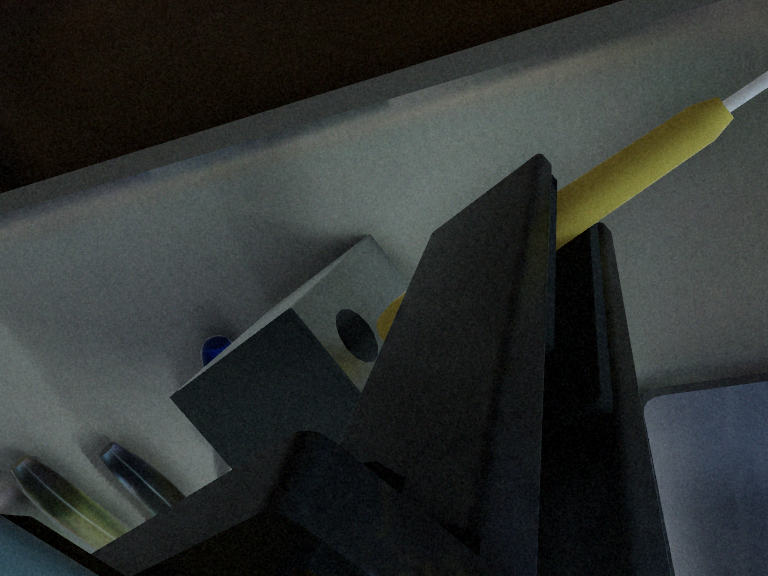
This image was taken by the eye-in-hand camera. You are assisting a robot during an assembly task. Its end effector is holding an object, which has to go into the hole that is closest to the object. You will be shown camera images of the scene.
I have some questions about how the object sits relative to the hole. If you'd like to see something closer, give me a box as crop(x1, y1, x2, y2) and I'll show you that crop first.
crop(300, 280, 430, 410)
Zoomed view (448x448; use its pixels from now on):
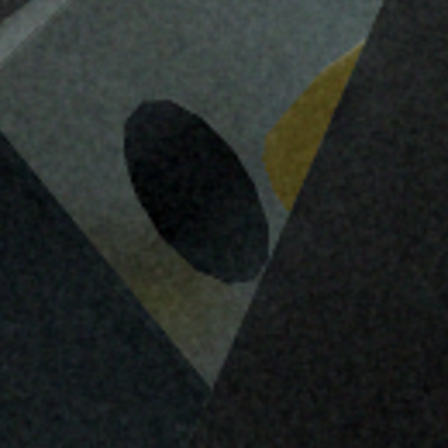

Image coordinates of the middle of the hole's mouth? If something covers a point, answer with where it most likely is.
[198, 190]

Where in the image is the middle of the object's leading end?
[292, 190]

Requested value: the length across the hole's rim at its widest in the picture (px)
209

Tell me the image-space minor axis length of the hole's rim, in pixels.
107

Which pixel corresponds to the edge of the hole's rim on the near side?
[149, 220]

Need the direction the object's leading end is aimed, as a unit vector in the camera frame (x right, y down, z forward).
[-0.67, 0.49, 0.55]

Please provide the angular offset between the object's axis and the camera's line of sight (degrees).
54

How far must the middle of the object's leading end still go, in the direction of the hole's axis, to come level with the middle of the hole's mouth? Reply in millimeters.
4.2 mm

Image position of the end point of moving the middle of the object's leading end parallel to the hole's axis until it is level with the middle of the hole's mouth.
[250, 218]

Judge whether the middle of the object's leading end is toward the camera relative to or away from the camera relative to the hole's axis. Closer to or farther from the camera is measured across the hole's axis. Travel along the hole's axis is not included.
Away

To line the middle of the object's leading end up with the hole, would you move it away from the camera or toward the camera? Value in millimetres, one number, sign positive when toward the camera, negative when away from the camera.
3.9

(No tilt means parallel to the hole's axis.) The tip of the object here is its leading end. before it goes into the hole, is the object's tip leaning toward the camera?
no
